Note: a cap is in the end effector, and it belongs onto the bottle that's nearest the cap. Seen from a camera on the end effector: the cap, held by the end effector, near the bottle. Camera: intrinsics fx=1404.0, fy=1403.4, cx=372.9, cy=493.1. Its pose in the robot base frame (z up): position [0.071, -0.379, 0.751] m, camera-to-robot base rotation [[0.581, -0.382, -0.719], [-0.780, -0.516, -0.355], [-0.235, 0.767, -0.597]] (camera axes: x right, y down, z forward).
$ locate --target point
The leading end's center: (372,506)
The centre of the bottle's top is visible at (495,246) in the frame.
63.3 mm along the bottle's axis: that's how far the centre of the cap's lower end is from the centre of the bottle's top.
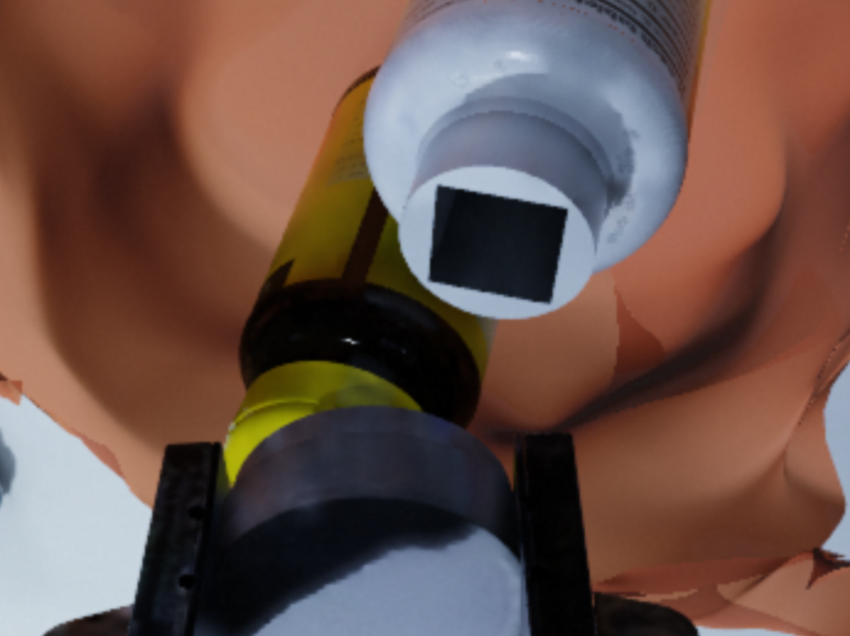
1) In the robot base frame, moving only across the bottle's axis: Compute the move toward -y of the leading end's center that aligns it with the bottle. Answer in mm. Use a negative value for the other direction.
9.7
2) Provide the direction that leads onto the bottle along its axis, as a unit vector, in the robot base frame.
[0.00, 0.00, -1.00]
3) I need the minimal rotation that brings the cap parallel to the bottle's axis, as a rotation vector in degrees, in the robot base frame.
[-7, -11, 0]
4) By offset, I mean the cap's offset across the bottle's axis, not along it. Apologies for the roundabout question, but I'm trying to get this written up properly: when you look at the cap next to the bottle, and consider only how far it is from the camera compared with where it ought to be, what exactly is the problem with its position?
It's too close to the camera
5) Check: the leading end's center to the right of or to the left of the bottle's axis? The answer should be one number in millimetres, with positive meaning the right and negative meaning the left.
-6.5
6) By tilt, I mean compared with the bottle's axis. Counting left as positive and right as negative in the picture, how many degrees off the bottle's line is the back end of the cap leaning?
-12°
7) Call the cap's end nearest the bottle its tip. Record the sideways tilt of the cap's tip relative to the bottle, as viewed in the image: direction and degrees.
Left, 12°
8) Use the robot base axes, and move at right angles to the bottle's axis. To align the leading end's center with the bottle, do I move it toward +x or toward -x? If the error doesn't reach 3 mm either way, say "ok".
-x
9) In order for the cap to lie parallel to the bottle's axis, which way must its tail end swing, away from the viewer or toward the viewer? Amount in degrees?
away, 7°
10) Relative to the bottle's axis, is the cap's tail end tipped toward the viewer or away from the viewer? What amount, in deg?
toward, 7°
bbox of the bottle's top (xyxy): [398, 165, 594, 319]
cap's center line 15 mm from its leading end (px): (370,597)
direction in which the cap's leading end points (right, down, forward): [0.02, -0.73, 0.68]
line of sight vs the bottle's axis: 42°
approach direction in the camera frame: [0.23, -0.77, 0.60]
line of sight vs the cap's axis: 48°
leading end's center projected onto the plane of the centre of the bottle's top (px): (467,196)
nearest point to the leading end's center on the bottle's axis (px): (409,556)
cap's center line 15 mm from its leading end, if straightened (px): (344,600)
